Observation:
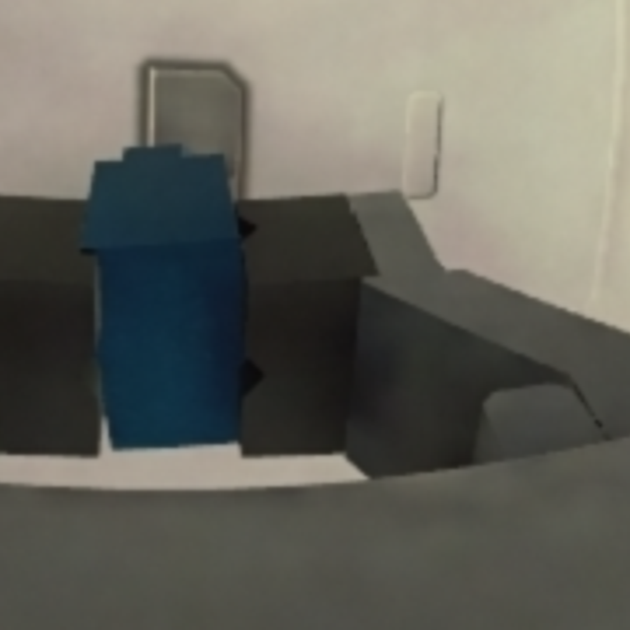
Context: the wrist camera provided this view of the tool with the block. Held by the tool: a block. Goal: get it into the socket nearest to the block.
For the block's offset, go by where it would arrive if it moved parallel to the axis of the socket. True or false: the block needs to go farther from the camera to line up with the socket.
False
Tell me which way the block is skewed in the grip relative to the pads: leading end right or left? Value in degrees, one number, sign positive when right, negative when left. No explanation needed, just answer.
-0.3
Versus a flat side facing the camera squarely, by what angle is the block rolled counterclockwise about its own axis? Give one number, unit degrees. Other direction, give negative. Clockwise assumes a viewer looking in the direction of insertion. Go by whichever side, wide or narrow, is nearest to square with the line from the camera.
+4.0
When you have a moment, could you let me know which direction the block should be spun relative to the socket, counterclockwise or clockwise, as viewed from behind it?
Clockwise
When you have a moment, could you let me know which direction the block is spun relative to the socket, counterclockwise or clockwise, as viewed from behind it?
Counterclockwise
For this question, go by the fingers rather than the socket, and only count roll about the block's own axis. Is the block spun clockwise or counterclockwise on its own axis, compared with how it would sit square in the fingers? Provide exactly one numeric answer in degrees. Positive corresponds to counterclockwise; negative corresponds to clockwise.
+5.5
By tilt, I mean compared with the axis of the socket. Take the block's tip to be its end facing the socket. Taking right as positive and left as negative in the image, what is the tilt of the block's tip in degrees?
-4.3°
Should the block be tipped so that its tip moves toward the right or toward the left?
Its tip should move toward the right.
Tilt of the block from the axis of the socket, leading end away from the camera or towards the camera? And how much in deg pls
Towards, 5.0 degrees
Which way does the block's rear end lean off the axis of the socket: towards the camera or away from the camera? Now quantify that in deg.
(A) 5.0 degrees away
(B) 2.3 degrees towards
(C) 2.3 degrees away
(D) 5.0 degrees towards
A
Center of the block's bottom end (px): (169, 216)
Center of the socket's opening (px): (194, 146)
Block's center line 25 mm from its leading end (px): (173, 349)
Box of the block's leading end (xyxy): [124, 144, 212, 285]
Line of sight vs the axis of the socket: 17.3 degrees
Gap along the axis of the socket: 21.8 mm
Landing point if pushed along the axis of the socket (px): (179, 154)
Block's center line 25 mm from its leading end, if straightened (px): (152, 324)
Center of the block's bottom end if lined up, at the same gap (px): (188, 207)
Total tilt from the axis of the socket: 6.6 degrees
